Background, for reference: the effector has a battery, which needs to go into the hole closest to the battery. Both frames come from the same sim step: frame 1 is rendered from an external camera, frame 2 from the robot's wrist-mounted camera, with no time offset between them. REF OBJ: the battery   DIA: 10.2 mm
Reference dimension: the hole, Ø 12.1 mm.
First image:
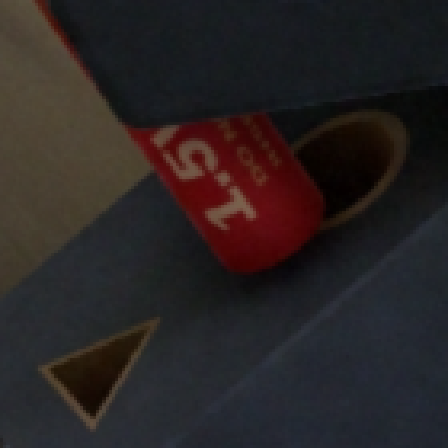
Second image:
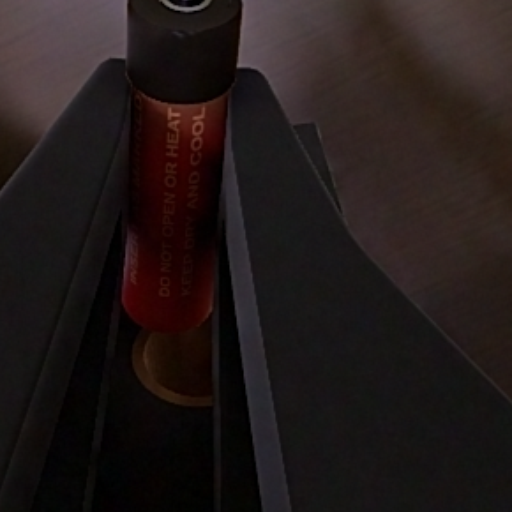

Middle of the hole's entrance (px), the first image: (331, 172)
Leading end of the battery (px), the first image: (276, 235)
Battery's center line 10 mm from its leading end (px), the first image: (214, 148)
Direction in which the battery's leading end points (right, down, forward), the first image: [0.55, 0.75, 0.37]
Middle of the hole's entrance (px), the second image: (200, 352)
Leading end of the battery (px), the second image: (167, 301)
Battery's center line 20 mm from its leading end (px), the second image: (174, 179)
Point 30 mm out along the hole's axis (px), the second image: (184, 155)
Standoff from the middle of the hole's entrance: 1 mm
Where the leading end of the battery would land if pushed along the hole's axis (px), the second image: (168, 304)
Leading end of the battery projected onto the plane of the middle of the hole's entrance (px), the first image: (279, 240)
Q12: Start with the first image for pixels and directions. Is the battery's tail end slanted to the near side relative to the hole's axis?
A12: No
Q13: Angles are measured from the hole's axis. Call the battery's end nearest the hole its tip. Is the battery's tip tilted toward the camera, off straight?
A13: Yes.
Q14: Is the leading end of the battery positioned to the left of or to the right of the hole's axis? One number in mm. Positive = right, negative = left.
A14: -7
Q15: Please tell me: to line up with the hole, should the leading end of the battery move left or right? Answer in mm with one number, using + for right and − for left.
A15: 7
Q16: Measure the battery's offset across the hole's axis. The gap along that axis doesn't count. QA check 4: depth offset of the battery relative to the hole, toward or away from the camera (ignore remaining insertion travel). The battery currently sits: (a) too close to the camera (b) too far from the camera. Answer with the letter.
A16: a
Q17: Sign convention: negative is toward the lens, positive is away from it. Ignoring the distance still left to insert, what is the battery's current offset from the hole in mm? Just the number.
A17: -4
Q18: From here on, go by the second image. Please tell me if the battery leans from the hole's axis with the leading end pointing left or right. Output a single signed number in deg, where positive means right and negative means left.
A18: -6
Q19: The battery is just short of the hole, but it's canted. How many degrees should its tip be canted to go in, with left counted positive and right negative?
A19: -6°
